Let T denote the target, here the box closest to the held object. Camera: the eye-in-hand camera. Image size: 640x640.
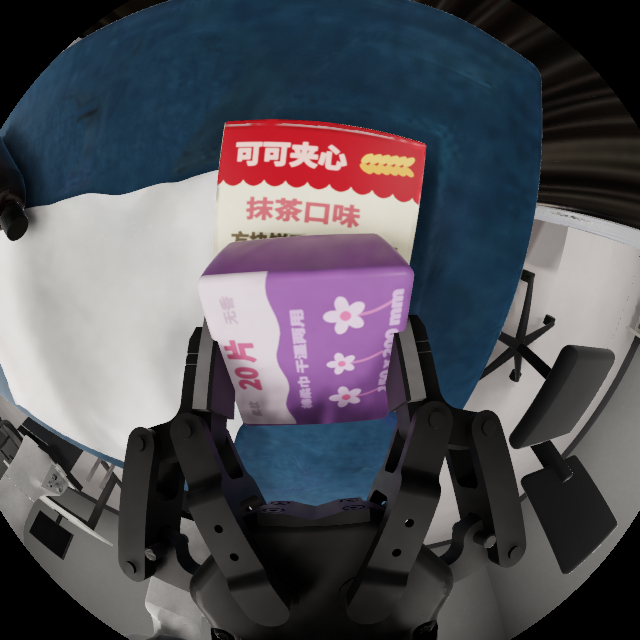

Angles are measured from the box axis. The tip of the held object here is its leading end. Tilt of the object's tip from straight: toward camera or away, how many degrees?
Toward, 7°

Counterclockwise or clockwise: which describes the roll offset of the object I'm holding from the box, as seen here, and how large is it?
Counterclockwise, 9°.

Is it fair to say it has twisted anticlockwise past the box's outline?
Yes

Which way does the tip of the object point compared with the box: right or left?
Left

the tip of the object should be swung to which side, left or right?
right

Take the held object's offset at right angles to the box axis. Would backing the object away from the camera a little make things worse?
Yes

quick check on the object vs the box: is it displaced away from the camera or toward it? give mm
away from the camera, 15.6 mm

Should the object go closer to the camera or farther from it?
Closer
